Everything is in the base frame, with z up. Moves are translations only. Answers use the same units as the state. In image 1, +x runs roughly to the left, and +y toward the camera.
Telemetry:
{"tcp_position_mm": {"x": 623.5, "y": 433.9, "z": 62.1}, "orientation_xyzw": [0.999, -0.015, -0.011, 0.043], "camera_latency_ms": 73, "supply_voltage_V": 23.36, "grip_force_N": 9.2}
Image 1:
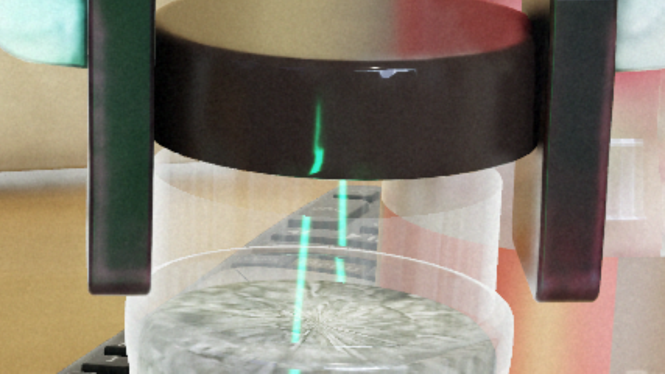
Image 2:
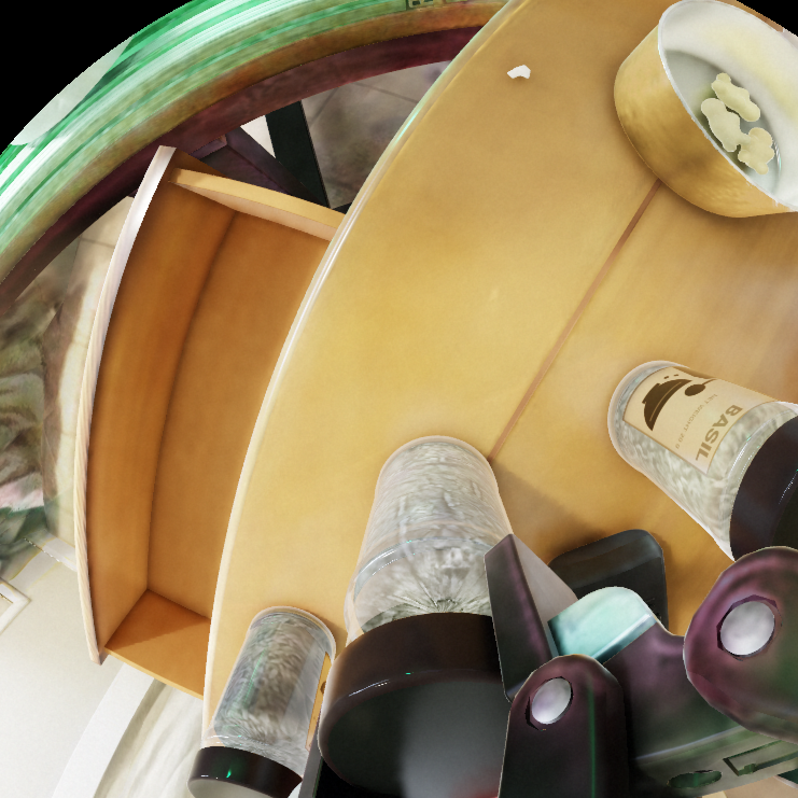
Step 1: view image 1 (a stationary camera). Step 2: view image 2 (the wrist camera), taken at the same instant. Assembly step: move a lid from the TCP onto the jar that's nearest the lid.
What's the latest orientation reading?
[0.999, -0.015, -0.011, 0.043]
